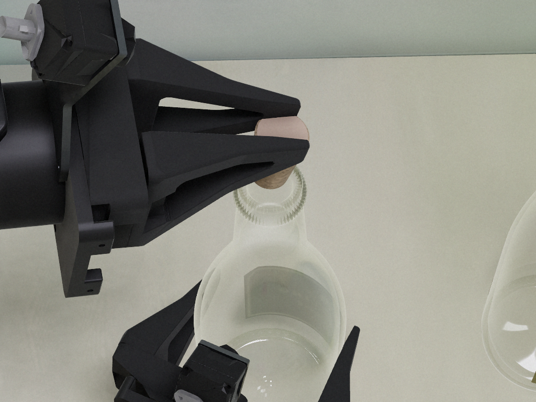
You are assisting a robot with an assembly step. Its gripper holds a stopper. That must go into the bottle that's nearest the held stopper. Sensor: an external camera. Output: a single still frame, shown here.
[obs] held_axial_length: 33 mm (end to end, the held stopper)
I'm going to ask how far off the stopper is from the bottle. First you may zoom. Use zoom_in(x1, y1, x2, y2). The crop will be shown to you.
zoom_in(210, 120, 330, 240)
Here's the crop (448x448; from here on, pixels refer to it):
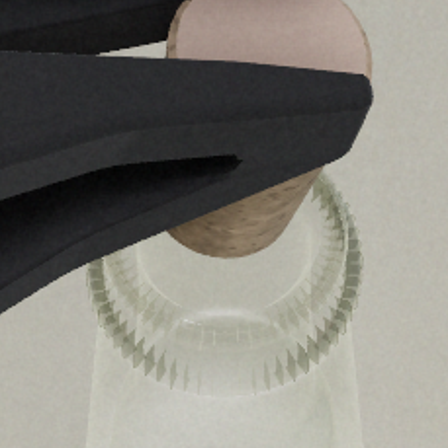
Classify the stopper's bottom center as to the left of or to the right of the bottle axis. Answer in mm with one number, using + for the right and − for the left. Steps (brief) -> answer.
Bottom at [219, 196], bottle at [224, 226]
Gap along the axis ≈ 4.6 mm
Pushed straight in, it lands at [219, 214]
Its miss has a component of 4.3 px to the left
Scale that way ≈ 8.77 px/mm
Offset = 4.3 / 8.77 = 0.5 mm
Answer: -0.5
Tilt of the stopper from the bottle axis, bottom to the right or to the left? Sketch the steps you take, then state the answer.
Bottom at [219, 196]
30 mm back along its center line: [266, 68]
If it were straight, that would be at [219, 78]
The difference has a component of 46.2 px to the right
At about 9.15 px/mm, that's 46.2 / 9.15 = 5.0 mm
Its tail end leans asin(5.0 / 30) = 10° that way, so its bottom points to the left
Answer: Left
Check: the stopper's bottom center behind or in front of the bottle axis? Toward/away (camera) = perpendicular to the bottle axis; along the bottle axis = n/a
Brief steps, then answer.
Bottom at [219, 196], bottle at [224, 226]
Gap along the axis ≈ 4.6 mm
Pushed straight in, it lands at [219, 214]
Its miss has a component of 12.1 px away from the viewer
Scale that way ≈ 7.89 px/mm
Offset = 12.1 / 7.89 = 1.5 mm
Answer: Behind
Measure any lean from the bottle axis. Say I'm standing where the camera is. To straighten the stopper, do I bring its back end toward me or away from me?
Toward
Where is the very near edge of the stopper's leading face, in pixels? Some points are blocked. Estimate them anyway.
[220, 262]
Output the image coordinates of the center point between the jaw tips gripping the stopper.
[343, 38]
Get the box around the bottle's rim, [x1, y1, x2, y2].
[128, 140, 320, 313]
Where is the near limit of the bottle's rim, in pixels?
[224, 314]
